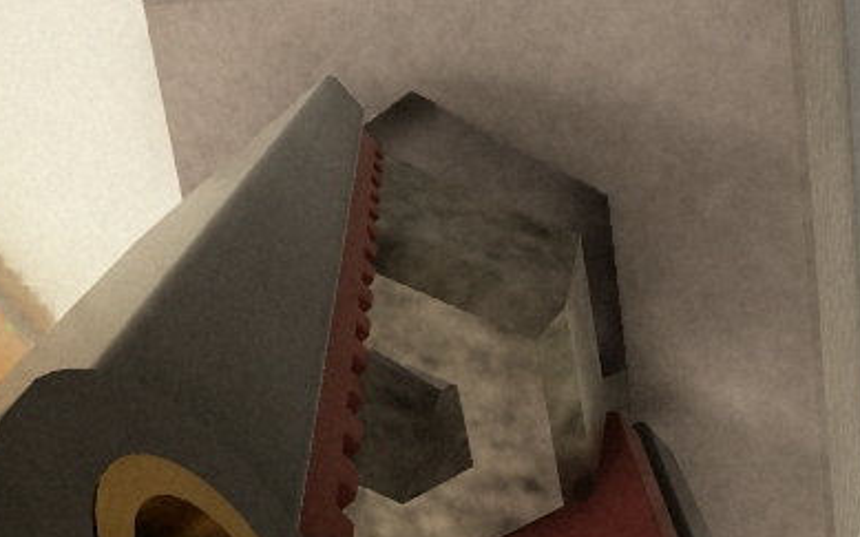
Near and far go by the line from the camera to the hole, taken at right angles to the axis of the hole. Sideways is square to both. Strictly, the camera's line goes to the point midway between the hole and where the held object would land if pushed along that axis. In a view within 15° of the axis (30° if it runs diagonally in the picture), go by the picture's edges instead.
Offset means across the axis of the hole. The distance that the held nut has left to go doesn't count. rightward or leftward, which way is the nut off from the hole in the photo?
rightward
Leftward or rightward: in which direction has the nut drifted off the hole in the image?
Rightward
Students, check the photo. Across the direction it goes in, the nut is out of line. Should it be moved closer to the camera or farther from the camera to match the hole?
Farther
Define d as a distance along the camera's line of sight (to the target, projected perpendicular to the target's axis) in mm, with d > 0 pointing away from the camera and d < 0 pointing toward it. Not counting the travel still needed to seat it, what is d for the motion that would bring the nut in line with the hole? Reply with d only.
2.2
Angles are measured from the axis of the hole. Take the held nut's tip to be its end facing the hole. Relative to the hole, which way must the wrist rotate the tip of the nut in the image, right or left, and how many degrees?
Right, 13 degrees
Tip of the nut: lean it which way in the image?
Right
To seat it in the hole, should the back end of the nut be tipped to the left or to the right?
left
